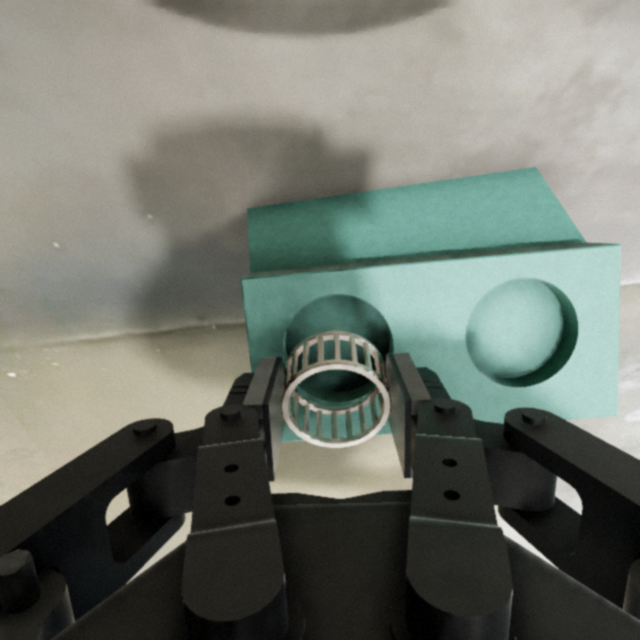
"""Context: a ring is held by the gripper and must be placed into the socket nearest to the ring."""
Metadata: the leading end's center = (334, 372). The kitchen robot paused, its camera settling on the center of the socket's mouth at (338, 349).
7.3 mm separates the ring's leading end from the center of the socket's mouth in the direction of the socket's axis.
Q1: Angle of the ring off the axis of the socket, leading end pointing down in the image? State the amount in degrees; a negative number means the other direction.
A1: -20
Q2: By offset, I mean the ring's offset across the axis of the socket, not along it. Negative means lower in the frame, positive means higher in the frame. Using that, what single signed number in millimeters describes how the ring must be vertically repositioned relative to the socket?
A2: +6.2 mm
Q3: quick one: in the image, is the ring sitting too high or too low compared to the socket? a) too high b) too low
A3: b
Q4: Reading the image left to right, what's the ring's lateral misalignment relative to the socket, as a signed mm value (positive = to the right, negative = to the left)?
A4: -1.2 mm
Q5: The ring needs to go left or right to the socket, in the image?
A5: Right
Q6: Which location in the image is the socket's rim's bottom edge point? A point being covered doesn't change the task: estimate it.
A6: (337, 402)
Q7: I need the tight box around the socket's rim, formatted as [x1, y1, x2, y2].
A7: [283, 294, 393, 401]
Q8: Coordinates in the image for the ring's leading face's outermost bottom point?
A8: (334, 411)
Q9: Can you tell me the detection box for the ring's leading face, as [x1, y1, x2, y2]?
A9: [284, 330, 384, 411]
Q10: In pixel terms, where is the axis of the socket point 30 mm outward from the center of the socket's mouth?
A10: (340, 374)
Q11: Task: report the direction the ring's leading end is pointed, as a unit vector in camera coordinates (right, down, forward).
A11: [0.00, -0.51, 0.86]
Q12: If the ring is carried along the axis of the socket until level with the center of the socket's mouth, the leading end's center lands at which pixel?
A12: (334, 366)
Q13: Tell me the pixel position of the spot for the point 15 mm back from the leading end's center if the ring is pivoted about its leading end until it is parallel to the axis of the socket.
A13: (335, 386)
